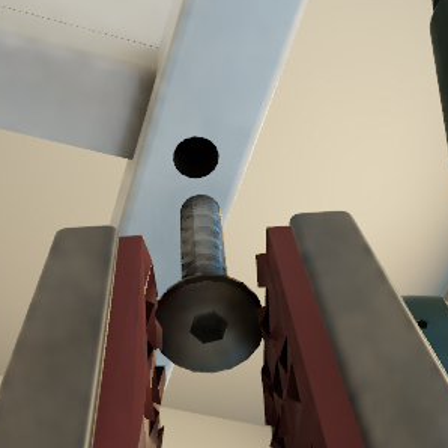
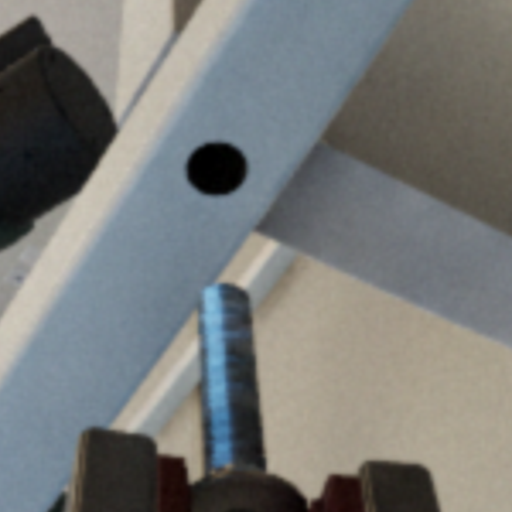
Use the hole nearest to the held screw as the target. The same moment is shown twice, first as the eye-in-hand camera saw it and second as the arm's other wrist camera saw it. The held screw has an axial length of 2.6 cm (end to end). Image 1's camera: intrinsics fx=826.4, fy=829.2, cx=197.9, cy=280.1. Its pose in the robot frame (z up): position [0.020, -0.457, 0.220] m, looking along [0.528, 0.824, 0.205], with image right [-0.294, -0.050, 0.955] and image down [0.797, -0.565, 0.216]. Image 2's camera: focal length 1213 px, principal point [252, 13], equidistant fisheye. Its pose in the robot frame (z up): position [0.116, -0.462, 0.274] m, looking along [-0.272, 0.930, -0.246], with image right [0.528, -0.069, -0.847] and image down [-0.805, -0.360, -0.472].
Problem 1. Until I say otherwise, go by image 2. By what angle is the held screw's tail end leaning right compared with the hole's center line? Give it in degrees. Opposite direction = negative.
-1
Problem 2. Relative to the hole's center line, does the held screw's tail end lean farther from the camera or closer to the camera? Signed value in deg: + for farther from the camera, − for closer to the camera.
6
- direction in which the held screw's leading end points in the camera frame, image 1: [-0.03, -0.48, 0.88]
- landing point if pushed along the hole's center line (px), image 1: [193, 140]
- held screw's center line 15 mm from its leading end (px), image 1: [204, 271]
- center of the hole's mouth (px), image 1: [195, 157]
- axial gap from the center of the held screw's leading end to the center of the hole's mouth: 19.7 mm
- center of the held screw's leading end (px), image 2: [223, 299]
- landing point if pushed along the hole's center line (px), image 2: [214, 191]
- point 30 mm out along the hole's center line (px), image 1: [208, 279]
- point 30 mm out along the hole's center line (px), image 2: [233, 343]
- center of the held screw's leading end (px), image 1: [200, 211]
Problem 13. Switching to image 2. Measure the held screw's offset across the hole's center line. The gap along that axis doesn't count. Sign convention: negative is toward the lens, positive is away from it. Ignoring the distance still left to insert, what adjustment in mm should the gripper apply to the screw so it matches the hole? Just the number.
-2.7
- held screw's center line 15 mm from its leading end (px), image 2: [232, 419]
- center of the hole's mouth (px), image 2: [216, 169]
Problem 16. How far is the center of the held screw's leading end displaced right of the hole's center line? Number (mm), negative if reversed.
-0.5
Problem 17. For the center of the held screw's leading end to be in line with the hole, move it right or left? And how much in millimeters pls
0.5 mm right
